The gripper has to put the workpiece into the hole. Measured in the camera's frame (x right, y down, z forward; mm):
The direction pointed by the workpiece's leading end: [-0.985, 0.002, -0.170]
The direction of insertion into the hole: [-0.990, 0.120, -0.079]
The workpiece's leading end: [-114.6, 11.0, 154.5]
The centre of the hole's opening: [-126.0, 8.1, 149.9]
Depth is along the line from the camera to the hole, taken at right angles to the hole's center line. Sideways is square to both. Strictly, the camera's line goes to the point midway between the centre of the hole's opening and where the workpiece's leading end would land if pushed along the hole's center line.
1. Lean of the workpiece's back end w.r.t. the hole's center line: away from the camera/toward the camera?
Away
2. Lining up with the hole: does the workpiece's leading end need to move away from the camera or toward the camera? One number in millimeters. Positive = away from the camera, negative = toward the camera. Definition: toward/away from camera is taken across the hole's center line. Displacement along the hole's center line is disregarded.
-3.6
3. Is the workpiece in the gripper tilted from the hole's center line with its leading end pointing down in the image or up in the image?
Up
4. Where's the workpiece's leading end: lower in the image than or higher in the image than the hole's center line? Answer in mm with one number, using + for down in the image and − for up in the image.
+4.4
